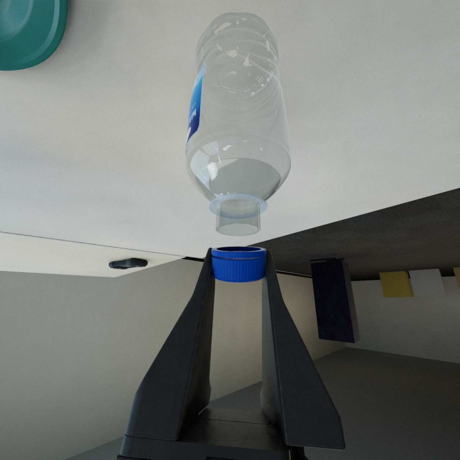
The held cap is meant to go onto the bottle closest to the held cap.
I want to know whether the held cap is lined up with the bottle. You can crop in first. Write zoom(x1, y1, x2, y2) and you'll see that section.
zoom(200, 180, 300, 280)
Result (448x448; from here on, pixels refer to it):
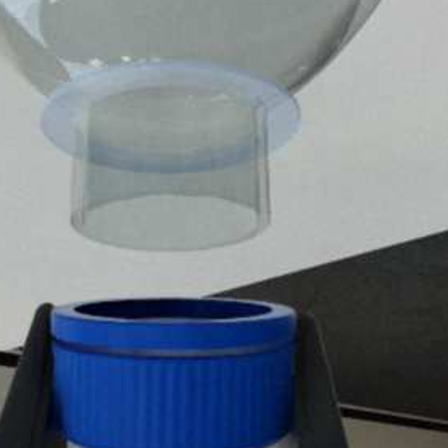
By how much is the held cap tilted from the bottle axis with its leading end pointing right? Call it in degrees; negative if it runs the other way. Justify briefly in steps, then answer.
Leading end at [172, 308]
10 mm back along its center line: [172, 388]
If it were straight, that would be at [173, 389]
The difference has a component of 0.4 px left
At about 8.14 px/mm, that's 0.4 / 8.14 = 0.0 mm
Its tail end leans asin(0.0 / 10) = 0° that way
So: 0
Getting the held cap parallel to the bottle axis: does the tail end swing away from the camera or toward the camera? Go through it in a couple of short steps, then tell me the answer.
If it were straight, the held cap would be seen about 77° from end-on
It's seen about 96° from end-on
Its tail end leans 96 - 77 = 19° away from the camera, so its leading end points toward the camera
So: Toward
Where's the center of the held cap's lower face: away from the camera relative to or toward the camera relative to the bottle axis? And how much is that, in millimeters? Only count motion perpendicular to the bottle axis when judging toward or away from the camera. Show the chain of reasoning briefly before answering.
Leading end at [172, 308], bottle at [169, 223]
Gap along the axis ≈ 8.6 mm
Pushed straight on, it lands at [172, 242]
Its miss has a component of 18.9 px away from the camera
Scale that way ≈ 2.44 px/mm
Offset = 18.9 / 2.44 = 7.7 mm
So: Away, 7.7 mm
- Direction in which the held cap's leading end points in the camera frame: [0.00, -1.00, -0.02]
